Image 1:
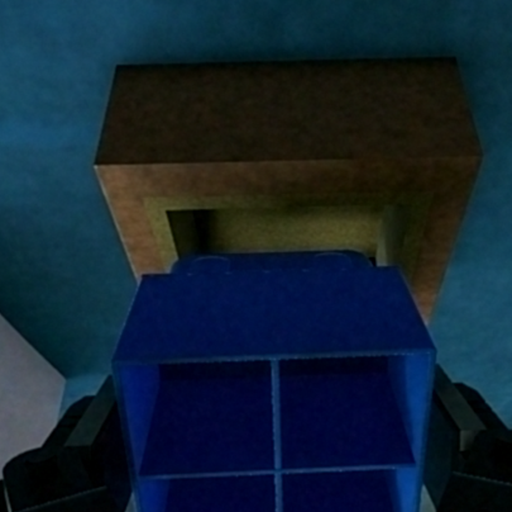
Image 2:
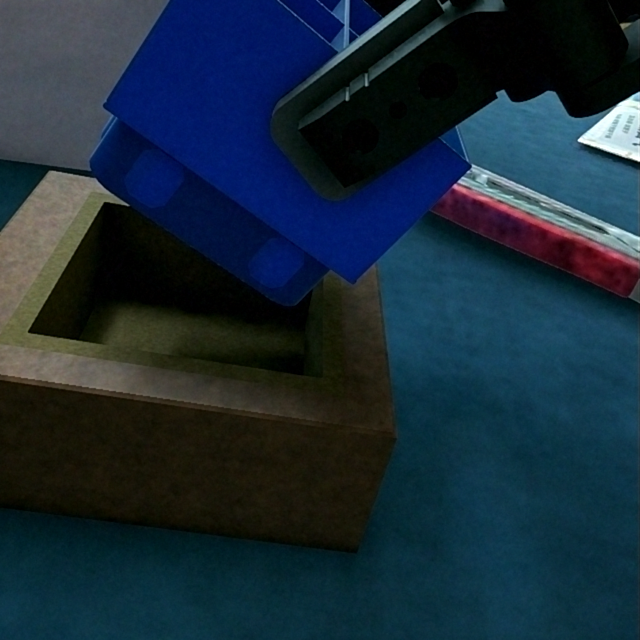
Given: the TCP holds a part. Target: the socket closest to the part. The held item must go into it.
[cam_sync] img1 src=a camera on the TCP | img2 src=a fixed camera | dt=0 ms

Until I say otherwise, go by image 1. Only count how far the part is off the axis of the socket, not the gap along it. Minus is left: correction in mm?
5 mm

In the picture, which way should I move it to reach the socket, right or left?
right

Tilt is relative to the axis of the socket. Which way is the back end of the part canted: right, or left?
It's canted right.

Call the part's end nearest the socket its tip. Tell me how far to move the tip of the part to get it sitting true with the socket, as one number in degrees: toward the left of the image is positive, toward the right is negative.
-2°

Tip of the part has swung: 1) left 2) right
1

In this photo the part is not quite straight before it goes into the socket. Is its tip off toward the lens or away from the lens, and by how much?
Away from the lens, 28°

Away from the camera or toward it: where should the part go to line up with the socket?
Away from it

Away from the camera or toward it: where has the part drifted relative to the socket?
Toward it

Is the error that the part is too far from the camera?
No
